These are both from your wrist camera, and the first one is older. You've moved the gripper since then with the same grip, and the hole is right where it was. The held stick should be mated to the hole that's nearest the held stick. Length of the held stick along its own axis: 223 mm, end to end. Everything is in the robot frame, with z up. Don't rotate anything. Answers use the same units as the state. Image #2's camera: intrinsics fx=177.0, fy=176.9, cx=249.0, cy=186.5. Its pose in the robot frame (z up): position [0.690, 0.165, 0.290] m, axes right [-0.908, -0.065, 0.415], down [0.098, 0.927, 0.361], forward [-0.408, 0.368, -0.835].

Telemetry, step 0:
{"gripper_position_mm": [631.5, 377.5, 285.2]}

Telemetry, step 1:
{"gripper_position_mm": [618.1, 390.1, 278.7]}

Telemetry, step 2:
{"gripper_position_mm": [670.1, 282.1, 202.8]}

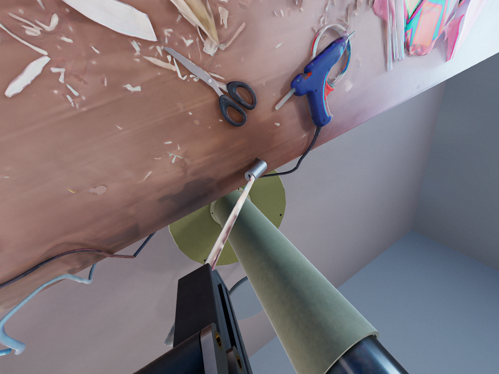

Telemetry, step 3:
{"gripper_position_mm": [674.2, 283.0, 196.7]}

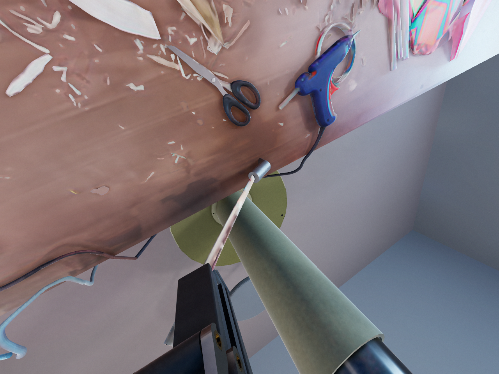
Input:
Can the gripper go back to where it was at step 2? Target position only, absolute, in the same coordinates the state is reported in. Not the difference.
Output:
[670.1, 282.1, 202.8]
